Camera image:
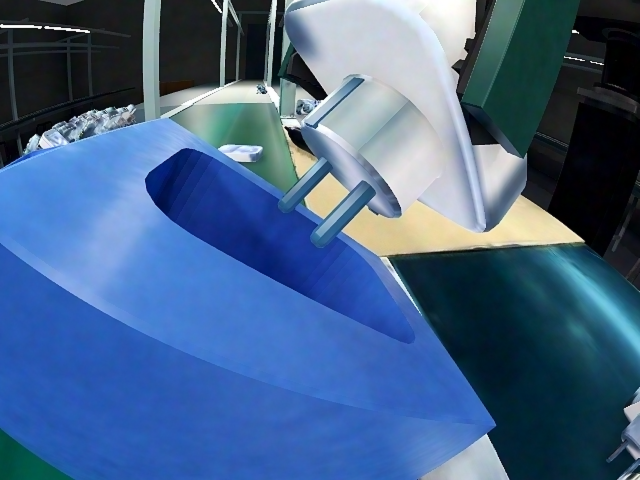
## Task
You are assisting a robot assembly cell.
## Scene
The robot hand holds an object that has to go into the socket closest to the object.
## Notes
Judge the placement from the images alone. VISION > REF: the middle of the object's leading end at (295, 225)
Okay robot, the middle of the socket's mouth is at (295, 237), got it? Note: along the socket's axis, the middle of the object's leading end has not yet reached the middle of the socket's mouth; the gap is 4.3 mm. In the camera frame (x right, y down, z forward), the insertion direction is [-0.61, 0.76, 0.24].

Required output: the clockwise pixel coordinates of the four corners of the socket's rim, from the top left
(122, 192), (191, 142), (364, 255), (429, 354)
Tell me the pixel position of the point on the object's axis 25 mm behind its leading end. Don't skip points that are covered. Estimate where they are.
(361, 158)
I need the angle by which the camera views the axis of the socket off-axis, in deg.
74
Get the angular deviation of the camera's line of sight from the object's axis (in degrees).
88
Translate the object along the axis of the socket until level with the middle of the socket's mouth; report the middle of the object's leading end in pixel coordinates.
(286, 238)
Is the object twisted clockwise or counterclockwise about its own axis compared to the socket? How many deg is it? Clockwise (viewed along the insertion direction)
19° counterclockwise
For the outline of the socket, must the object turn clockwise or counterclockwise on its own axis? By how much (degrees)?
19° clockwise
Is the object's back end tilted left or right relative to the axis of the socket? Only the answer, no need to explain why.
right
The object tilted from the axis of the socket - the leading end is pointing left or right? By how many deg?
6° left
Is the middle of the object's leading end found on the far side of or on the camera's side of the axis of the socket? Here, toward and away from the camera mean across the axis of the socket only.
camera's side
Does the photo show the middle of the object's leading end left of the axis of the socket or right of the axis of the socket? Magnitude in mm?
1.9 mm left
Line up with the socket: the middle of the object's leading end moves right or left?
right
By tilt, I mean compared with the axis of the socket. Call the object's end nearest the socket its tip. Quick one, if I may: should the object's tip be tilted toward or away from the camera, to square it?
Away
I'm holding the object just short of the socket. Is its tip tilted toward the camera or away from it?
Toward the camera.
